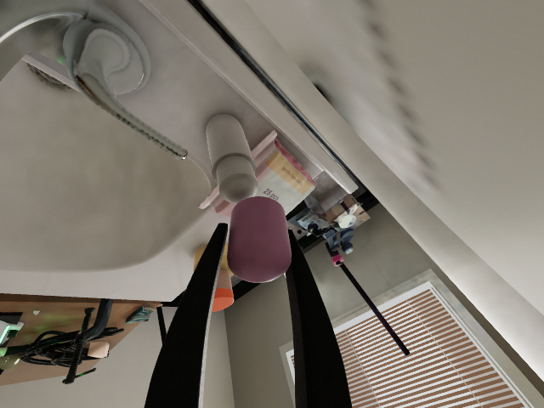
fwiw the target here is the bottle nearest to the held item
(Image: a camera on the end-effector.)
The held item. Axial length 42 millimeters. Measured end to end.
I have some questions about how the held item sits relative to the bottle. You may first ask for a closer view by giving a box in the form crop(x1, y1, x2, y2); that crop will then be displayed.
crop(190, 180, 310, 300)
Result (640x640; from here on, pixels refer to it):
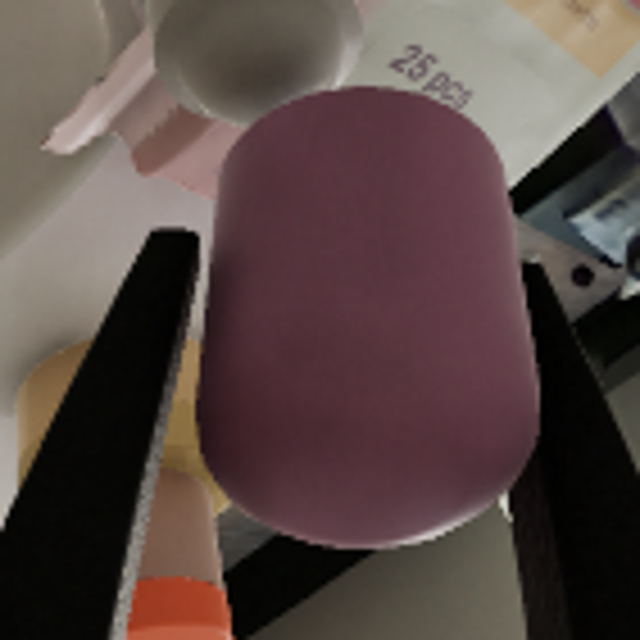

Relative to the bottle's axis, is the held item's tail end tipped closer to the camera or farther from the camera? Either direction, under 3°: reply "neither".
closer

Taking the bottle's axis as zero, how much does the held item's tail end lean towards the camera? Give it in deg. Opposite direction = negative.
6

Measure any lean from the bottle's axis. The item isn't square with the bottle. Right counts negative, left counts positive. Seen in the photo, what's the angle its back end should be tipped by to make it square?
-11°

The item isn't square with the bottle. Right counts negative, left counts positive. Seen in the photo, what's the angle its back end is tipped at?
11°

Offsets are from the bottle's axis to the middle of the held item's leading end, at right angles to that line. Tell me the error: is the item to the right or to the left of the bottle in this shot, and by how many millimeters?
To the right, 7.8 millimeters
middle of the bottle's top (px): (274, 100)
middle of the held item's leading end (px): (363, 196)
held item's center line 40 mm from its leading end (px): (371, 478)
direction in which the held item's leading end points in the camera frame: [-0.07, -0.66, 0.75]
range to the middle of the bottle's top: 15.1 cm
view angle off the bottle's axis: 44°
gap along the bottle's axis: 0.0198 m
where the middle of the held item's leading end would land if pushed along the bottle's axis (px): (330, 92)
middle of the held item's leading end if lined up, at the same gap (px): (302, 206)
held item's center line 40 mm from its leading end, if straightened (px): (452, 482)
